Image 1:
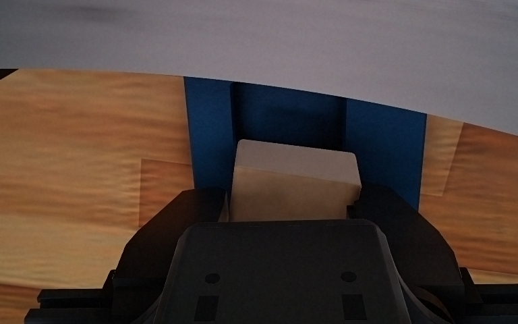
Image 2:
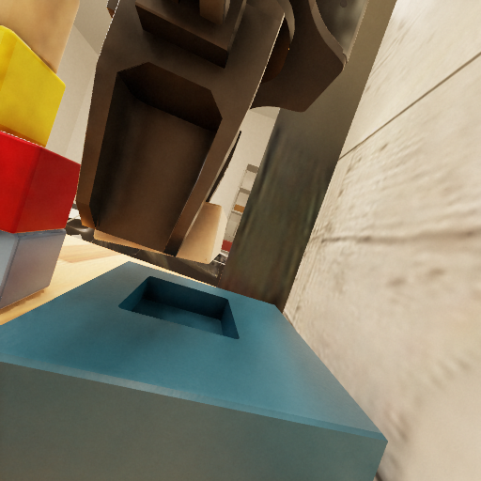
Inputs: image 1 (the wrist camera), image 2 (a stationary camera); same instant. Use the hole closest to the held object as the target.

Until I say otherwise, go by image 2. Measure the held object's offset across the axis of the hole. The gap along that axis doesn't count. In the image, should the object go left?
No

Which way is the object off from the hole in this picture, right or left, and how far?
Left, 10.4 mm

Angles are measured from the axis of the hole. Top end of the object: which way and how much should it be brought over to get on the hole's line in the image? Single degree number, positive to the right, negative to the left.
7°

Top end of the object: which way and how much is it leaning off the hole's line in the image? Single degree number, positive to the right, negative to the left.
-7°
